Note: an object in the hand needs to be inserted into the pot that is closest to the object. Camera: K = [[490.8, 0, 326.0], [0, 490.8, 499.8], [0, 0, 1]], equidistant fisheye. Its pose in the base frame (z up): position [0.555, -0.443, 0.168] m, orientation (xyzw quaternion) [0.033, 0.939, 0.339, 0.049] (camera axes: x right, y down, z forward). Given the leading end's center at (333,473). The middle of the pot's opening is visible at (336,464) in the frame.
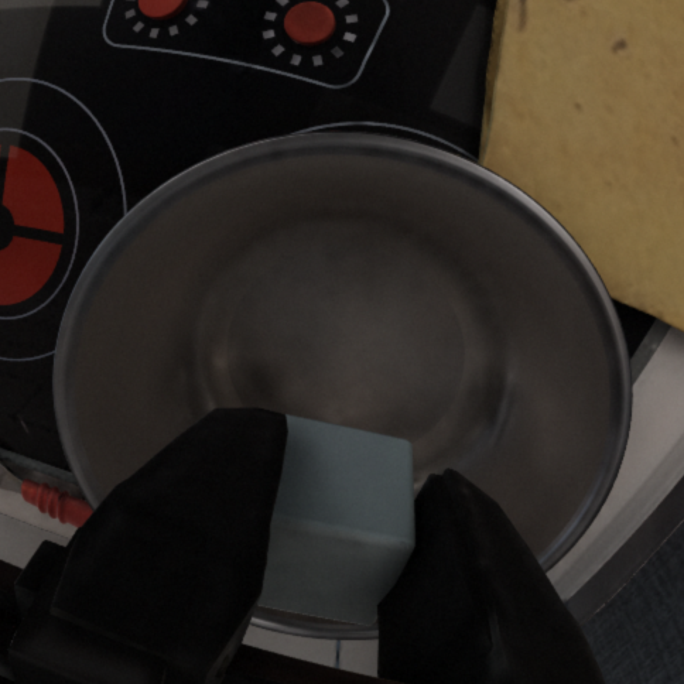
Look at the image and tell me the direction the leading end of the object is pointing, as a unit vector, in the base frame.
[-0.04, -0.11, -0.99]

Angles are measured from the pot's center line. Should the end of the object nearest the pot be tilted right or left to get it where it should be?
left

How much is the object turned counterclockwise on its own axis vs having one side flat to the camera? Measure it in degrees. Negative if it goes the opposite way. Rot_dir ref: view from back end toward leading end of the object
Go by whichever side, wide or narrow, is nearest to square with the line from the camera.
-5

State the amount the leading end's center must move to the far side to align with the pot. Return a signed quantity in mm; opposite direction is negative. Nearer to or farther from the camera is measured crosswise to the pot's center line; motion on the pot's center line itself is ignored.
-0.2

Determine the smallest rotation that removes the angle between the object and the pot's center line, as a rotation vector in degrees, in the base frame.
[6, -3, 0]

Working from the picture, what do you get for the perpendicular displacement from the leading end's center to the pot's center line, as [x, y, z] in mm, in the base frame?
[-0.4, -0.1, 0.0]

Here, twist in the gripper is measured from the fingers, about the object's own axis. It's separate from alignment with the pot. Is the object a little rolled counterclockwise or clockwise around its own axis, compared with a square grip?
counterclockwise

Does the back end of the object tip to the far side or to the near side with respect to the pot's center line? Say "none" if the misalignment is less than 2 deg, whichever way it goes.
far side

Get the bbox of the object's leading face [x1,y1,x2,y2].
[264, 408, 414, 526]

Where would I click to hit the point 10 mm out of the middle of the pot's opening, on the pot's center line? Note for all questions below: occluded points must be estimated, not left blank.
(333,497)

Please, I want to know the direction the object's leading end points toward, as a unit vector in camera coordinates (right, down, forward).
[0.10, -0.72, 0.69]

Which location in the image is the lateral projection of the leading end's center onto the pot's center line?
(335,472)

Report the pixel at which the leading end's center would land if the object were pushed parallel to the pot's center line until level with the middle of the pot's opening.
(334,464)
